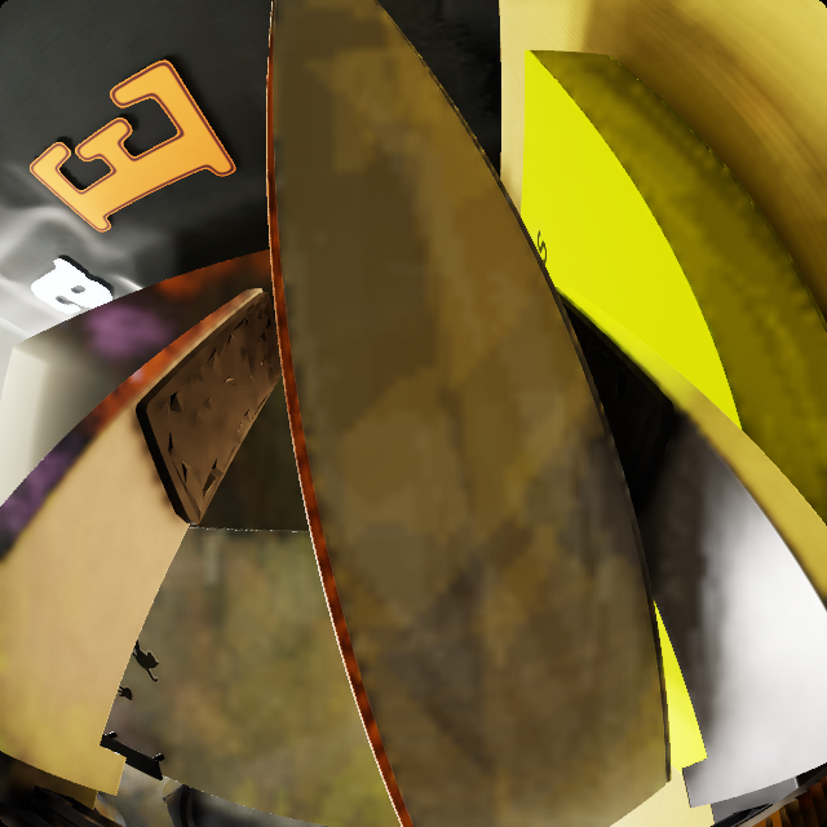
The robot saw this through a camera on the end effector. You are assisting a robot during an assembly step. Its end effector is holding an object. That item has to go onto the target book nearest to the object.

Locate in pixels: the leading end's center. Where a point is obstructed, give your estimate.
[393, 341]
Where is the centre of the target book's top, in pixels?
[575, 386]
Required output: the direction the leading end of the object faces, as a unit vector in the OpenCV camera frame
[0.94, -0.16, 0.30]
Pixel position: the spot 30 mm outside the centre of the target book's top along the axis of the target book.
[500, 392]
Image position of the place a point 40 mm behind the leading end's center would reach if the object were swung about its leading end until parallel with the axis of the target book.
[292, 354]
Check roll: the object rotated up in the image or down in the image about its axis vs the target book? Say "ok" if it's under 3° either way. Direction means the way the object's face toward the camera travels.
down
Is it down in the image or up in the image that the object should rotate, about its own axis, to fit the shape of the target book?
up
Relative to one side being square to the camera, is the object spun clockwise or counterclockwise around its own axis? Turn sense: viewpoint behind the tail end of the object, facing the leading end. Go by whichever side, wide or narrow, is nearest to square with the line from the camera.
counterclockwise
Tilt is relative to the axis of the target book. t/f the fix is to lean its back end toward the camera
false
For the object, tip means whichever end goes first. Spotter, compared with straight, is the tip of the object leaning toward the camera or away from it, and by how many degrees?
Away from the camera, 25°
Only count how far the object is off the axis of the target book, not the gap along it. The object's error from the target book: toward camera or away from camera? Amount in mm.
Toward camera, 9.8 mm.
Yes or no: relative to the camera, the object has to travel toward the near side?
No
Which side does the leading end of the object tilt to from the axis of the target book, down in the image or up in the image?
up
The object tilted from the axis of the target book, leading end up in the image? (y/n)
yes
